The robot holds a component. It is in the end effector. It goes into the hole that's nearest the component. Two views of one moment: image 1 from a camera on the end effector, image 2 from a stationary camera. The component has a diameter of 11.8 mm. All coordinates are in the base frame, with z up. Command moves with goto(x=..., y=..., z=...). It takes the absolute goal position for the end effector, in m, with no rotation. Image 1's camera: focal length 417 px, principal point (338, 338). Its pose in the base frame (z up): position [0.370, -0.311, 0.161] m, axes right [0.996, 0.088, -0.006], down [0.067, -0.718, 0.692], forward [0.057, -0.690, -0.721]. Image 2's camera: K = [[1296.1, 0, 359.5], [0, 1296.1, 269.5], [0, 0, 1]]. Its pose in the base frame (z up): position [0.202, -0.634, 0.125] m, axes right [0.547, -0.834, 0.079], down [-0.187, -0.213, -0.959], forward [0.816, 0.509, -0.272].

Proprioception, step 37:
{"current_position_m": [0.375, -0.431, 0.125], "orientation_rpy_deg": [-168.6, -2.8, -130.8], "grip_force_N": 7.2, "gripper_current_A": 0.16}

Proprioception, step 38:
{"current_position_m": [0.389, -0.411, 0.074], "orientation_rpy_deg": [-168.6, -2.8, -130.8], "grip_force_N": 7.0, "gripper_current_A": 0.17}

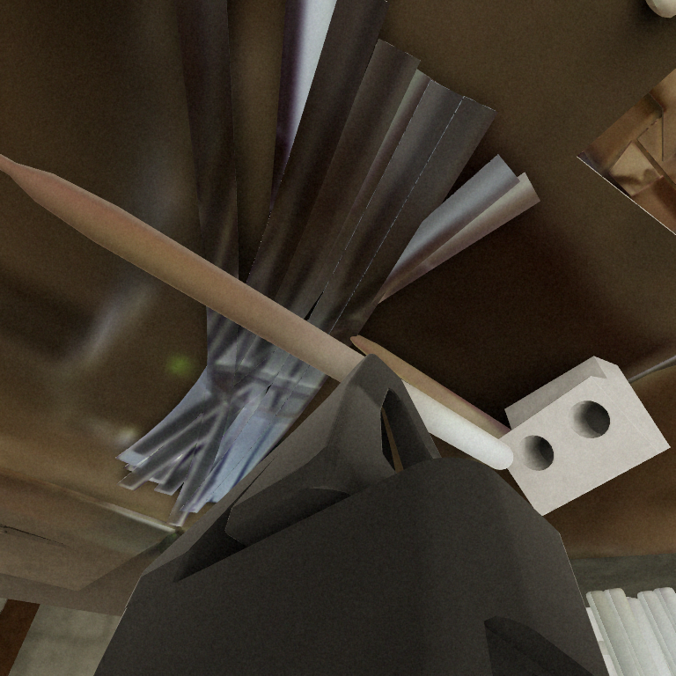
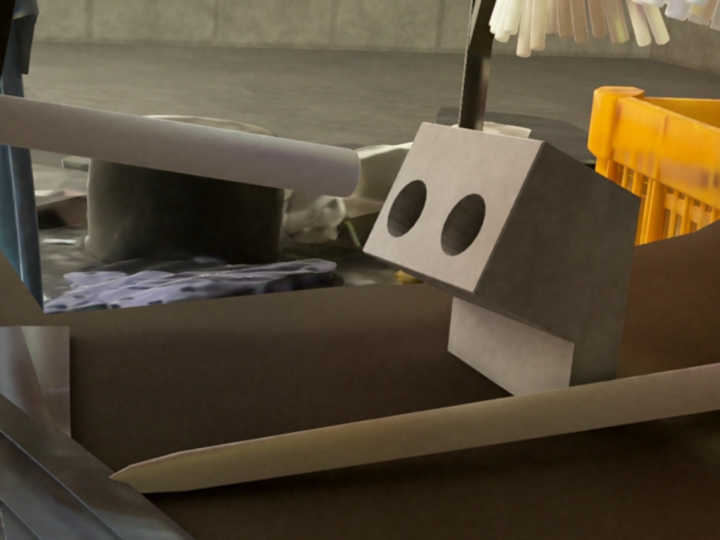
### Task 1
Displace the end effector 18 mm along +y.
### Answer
goto(x=0.389, y=-0.393, z=0.074)

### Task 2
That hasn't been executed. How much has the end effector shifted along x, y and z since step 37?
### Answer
[0.014, 0.020, -0.051]

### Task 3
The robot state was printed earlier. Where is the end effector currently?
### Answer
[0.389, -0.411, 0.074]
